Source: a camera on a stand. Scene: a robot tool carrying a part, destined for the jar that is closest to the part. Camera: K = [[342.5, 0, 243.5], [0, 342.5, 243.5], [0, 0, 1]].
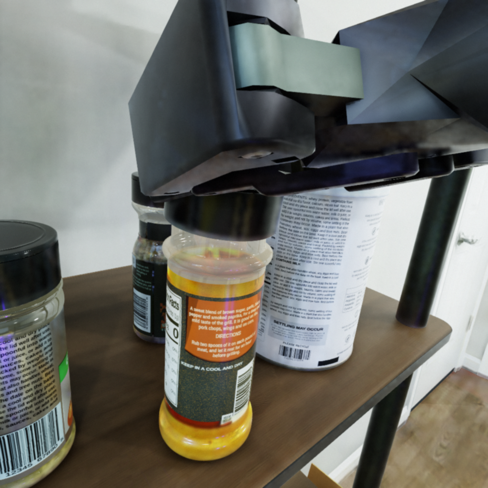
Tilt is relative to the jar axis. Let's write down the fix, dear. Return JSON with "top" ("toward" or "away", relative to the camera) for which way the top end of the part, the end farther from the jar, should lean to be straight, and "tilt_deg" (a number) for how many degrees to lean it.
{"top": "away", "tilt_deg": 3}
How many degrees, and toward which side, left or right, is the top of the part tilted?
4 degrees, right
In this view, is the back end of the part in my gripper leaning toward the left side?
No
